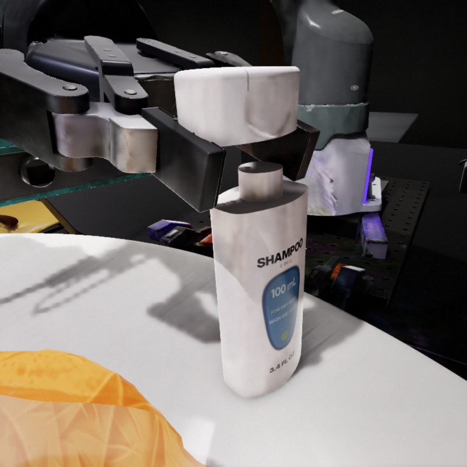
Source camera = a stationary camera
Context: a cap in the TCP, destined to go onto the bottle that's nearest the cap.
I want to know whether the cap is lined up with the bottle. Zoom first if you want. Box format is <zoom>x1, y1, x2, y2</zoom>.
<zoom>140, 40, 330, 230</zoom>
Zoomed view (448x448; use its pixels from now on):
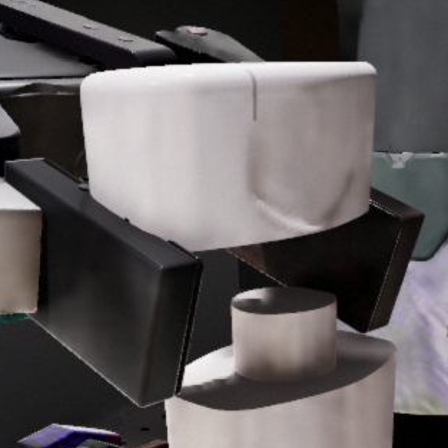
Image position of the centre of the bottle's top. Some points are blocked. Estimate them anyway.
x=283, y=298
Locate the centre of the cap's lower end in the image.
x=238, y=221
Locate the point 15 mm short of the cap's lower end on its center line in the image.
x=236, y=114
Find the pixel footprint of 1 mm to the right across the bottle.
5.9
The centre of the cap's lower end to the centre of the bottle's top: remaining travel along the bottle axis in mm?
14.7 mm
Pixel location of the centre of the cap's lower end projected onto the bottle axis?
x=281, y=209
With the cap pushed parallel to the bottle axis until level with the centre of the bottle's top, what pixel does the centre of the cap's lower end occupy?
x=242, y=315
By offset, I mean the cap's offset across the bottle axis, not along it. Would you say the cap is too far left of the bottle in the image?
Yes
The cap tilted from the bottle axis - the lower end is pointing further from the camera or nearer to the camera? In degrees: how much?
further, 1.9 deg
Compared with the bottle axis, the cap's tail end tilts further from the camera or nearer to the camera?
nearer
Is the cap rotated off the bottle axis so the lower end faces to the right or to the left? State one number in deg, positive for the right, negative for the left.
-1.7
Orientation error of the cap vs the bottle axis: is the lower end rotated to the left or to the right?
left
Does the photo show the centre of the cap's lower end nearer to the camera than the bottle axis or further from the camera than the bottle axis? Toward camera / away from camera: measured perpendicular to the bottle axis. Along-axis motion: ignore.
nearer
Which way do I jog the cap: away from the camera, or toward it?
away
